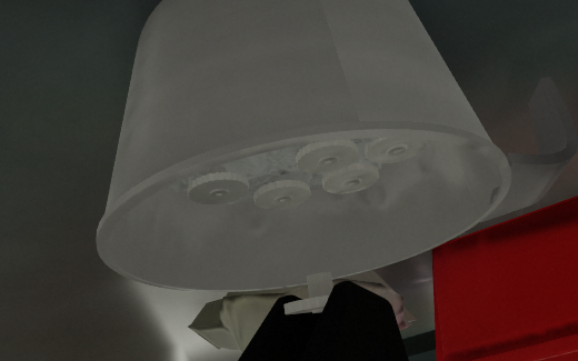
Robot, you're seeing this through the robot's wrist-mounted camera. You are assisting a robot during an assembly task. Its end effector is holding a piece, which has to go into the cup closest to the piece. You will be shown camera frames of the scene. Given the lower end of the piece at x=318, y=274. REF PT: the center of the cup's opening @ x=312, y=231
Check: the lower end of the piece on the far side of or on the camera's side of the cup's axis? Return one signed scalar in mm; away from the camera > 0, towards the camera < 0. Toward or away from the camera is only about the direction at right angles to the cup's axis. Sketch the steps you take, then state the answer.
Leading end at x=318, y=274, cup at x=312, y=231
Gap along the axis ≈ 12.7 mm
Pushed straight in, it lands at x=308, y=217
Its miss has a component of 14.5 px towards the camera
Scale that way ≈ 1.51 px/mm
Offset = 14.5 / 1.51 = 9.6 mm
Final answer: -9.6
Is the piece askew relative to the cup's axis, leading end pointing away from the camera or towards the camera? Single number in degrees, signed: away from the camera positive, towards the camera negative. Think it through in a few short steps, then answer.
Leading end at x=318, y=274
10 mm back along its center line: x=326, y=323
If it were straight, that would be at x=327, y=322
The difference has a component of 1.6 px away from the camera
At about 0.97 px/mm, that's 1.6 / 0.97 = 1.6 mm
Its rear end leans asin(1.6 / 10) = 9° that way, so its leading end points towards the camera
Final answer: -9
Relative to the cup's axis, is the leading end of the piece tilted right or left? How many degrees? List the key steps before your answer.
Leading end at x=318, y=274
10 mm back along its center line: x=326, y=323
If it were straight, that would be at x=327, y=322
The difference has a component of 1.5 px left
At about 4.95 px/mm, that's 1.5 / 4.95 = 0.3 mm
Its rear end leans asin(0.3 / 10) = 2° that way, so its leading end points right
Final answer: right, 2°
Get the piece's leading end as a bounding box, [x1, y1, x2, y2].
[306, 272, 331, 276]
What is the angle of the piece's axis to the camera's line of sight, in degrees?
84°
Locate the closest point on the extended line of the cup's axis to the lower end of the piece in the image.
x=321, y=285
